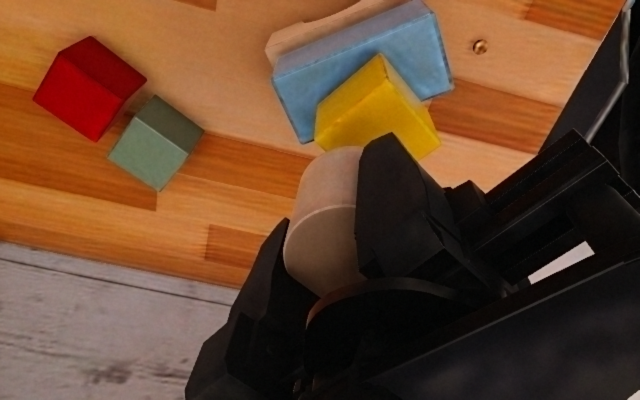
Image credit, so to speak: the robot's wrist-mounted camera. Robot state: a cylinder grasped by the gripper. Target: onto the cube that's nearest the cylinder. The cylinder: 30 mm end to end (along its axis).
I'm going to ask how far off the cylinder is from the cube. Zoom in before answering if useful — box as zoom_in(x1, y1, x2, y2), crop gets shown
zoom_in(220, 0, 510, 290)
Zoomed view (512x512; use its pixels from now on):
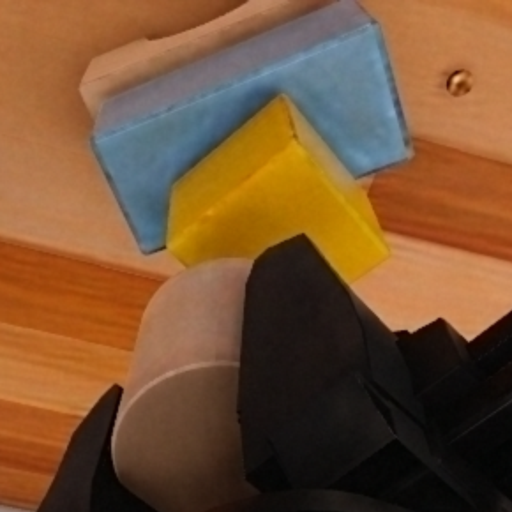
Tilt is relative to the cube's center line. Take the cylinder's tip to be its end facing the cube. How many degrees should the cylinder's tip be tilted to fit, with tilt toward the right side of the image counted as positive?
-2°
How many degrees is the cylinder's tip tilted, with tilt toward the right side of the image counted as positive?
2°
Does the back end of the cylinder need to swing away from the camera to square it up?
Yes
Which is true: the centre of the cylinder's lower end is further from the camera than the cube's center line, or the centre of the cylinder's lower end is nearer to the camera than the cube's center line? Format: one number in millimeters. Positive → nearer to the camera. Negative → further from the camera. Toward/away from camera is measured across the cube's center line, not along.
-4
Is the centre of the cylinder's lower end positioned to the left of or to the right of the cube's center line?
left
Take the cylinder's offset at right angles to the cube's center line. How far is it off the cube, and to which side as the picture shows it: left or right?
9 mm to the left
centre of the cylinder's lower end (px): (231, 339)
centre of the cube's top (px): (278, 252)
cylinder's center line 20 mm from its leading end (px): (229, 412)
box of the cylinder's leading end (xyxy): [140, 255, 325, 414]
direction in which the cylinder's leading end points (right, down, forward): [0.08, -0.52, 0.85]
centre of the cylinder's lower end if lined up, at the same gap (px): (288, 314)
